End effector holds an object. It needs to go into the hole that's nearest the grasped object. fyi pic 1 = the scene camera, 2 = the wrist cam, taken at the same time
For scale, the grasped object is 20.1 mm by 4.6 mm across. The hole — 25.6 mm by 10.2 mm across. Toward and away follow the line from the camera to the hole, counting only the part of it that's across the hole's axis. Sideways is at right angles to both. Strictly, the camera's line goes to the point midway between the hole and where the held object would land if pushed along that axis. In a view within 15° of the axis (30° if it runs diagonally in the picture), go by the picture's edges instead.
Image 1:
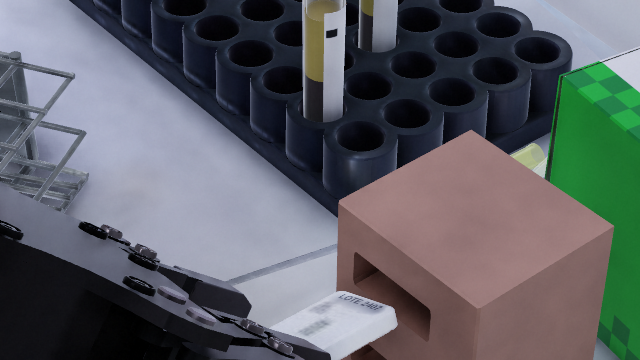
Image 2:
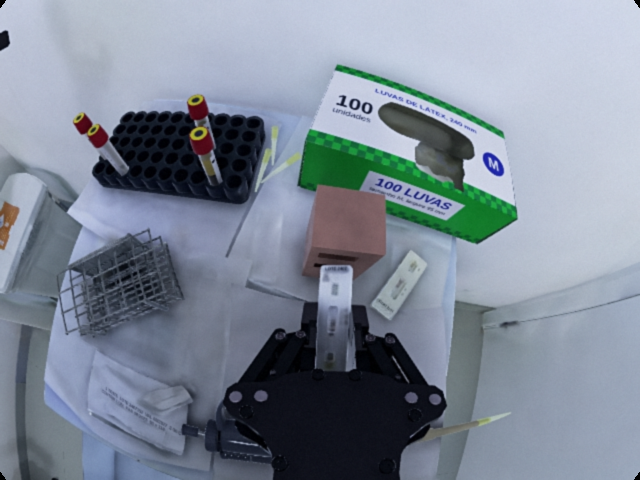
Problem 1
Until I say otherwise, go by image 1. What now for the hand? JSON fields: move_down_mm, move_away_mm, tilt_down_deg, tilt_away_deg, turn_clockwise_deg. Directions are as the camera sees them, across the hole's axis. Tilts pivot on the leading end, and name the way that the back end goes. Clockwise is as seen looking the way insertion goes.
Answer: {"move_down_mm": 0.3, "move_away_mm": -0.3, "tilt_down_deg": 1, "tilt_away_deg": 2, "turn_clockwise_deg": 22}

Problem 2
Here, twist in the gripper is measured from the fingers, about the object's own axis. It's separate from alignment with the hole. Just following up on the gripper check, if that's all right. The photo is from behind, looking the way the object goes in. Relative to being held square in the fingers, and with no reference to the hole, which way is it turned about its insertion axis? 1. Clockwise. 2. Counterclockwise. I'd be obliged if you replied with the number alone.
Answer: 2

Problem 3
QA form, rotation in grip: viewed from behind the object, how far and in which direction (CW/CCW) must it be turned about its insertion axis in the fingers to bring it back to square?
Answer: 15° CW
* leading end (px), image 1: [370, 306]
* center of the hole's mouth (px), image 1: [391, 296]
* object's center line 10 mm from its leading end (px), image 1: [336, 325]
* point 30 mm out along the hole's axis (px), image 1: [287, 356]
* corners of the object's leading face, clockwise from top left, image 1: [340, 288], [397, 307], [401, 326], [344, 306]
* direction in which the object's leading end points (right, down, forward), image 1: [0.76, -0.37, 0.53]
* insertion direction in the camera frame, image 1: [0.76, -0.40, 0.51]
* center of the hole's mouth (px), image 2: [338, 257]
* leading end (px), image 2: [336, 266]
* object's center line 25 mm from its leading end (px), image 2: [334, 305]
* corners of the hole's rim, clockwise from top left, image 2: [319, 252], [359, 257], [355, 261], [317, 257]
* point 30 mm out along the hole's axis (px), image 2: [334, 303]
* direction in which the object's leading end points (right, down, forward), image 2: [0.08, -0.92, 0.38]
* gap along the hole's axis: 6 mm
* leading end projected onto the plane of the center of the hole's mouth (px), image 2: [337, 257]
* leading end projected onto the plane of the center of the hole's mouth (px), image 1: [389, 295]
